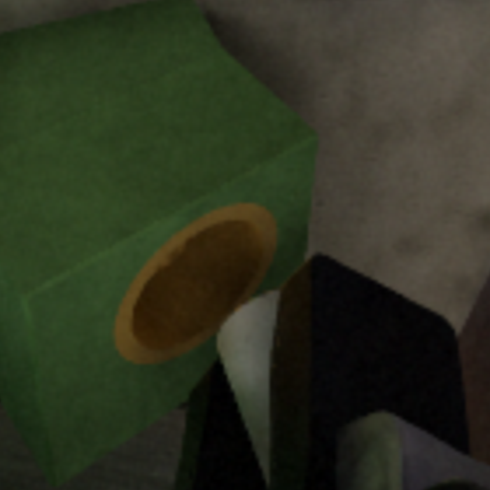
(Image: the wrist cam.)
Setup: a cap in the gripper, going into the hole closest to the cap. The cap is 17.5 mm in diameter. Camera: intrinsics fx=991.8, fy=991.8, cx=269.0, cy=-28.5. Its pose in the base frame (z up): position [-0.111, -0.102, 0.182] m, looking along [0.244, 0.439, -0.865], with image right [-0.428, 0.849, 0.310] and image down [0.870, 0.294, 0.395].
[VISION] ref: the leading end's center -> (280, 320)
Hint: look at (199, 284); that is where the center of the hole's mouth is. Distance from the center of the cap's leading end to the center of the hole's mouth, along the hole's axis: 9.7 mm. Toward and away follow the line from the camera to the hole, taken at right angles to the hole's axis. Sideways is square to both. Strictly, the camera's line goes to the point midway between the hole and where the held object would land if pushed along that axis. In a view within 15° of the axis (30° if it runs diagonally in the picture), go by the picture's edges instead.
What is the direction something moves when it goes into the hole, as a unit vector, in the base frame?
[0.00, -0.39, -0.92]
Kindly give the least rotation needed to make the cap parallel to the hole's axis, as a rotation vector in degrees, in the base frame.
[-15, -14, 6]
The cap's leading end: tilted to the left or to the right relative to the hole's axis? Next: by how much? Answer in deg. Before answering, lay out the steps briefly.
Leading end at (280, 320)
10 mm back along its center line: (305, 394)
If it were straight, that would be at (332, 378)
The difference has a component of 31.3 px to the left
At about 8.52 px/mm, that's 31.3 / 8.52 = 3.7 mm
Its back end leans asin(3.7 / 10) = 22° that way, so its leading end points to the right
Final answer: Right, 22°
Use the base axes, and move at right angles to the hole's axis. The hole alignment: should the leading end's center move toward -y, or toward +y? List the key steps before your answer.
Move to the right ≈ -4.6 mm, along [-0.81, 0.54, -0.23]
Move away from the viewer ≈ -3.6 mm, along [0.58, 0.75, -0.32]
y: -4.6 × 0.54 + -3.6 × 0.75 = -5.2 mm
Final answer: -y
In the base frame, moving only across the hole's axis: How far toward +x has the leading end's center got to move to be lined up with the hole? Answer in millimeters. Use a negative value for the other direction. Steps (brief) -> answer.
Move to the right ≈ -4.6 mm, along [-0.81, 0.54, -0.23]
Move away from the viewer ≈ -3.6 mm, along [0.58, 0.75, -0.32]
x: -4.6 × -0.81 + -3.6 × 0.58 = 1.6 mm
Final answer: 1.6
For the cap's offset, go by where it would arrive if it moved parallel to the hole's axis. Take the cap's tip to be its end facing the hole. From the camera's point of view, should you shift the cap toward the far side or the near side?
The near side
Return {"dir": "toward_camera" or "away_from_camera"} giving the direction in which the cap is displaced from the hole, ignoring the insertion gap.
{"dir": "away_from_camera"}
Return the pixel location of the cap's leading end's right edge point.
(342, 291)
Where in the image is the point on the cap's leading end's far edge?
(299, 346)
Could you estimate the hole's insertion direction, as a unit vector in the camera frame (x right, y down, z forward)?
[-0.62, -0.48, 0.62]
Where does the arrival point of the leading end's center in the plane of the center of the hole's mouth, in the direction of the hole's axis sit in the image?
(235, 270)
